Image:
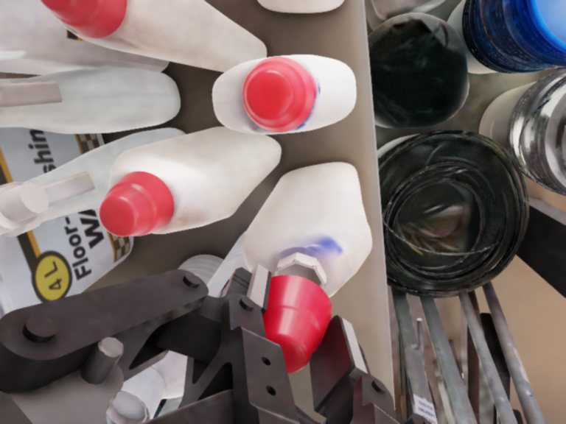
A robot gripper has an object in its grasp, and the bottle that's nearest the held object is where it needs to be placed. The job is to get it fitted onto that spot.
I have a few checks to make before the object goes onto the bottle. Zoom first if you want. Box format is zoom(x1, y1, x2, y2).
zoom(200, 200, 390, 390)
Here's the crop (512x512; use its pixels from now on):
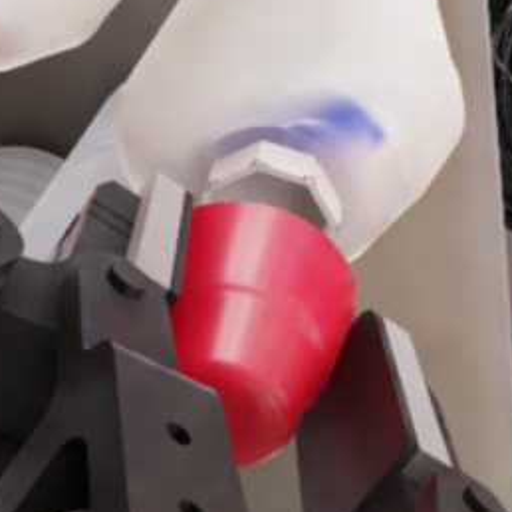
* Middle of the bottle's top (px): (264, 233)
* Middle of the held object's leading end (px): (247, 286)
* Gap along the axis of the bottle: 33.3 mm
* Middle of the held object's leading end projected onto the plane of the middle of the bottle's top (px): (266, 197)
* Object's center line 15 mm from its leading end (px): (232, 354)
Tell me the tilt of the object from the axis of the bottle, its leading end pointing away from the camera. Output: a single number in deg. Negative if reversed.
-11
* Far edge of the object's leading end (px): (231, 364)
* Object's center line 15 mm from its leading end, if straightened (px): (236, 338)
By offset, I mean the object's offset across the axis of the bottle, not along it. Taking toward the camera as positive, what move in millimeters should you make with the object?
-7.5 mm
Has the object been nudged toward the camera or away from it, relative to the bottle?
Toward it
